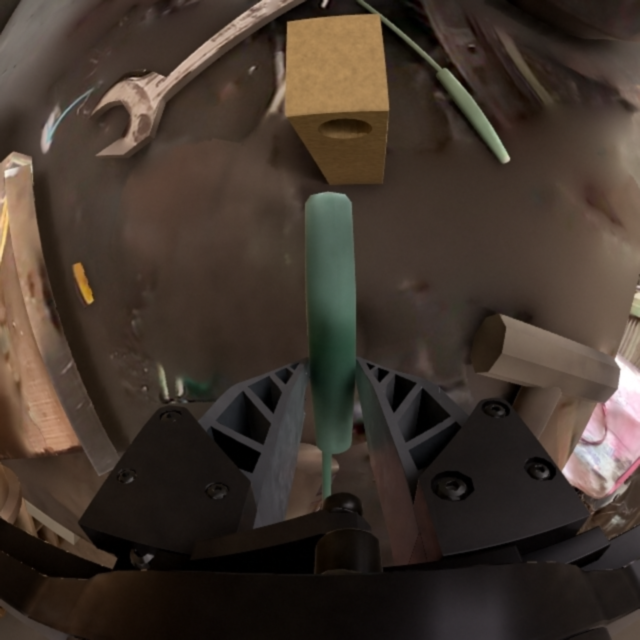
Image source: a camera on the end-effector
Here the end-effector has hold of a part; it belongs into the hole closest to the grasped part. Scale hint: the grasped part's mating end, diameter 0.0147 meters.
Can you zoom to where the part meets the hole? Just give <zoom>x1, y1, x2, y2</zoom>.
<zoom>150, 40, 460, 350</zoom>
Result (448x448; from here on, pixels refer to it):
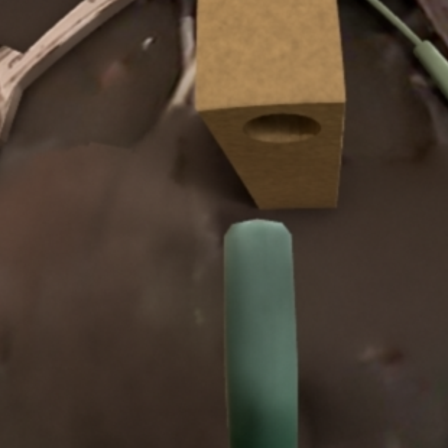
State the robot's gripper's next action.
Tilt the part's tail end 9.3° toward the viewer, pivoting on its leading end. Shift the part 6 mm to the right. Then guide it straight in.
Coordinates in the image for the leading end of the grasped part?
x=257, y=219
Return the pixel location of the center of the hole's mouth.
x=281, y=128
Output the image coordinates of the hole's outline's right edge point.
x=321, y=129
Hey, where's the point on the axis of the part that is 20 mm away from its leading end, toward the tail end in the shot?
x=259, y=312
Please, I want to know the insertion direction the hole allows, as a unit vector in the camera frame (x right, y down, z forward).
[-0.01, -0.98, -0.18]
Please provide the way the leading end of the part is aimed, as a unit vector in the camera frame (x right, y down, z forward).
[-0.03, -0.94, -0.33]
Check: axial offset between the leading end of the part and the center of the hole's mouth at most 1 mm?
no
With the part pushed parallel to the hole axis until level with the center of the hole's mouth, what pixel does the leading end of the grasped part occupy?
x=255, y=129
